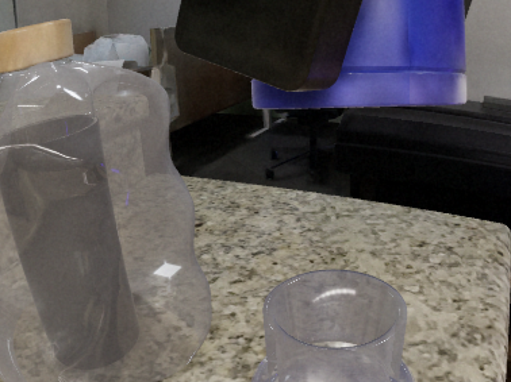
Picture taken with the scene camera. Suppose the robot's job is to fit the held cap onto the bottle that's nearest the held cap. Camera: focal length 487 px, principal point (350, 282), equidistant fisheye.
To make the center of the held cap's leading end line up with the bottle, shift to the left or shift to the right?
left
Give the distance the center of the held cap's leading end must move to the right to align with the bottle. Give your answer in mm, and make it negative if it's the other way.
-3
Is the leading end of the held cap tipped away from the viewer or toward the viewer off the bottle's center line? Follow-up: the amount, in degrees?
10° toward
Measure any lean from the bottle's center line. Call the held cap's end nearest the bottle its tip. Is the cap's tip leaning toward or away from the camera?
It's leaning toward the camera.
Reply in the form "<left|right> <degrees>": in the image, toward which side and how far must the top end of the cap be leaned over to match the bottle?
right 4
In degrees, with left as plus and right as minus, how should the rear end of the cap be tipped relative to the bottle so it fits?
-4°
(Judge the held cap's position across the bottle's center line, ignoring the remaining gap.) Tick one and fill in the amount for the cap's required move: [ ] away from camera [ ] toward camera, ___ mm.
Toward camera, 2 mm
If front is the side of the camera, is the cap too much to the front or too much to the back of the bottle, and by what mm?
Too much to the back, 2 mm.
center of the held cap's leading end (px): (359, 102)
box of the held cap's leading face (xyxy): [252, 99, 465, 109]
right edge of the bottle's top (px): (407, 309)
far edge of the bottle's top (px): (337, 269)
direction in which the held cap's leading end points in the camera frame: [0.03, 0.92, 0.39]
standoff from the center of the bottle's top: 35 mm
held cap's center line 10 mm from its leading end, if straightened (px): (362, 35)
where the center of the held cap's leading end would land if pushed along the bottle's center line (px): (350, 301)
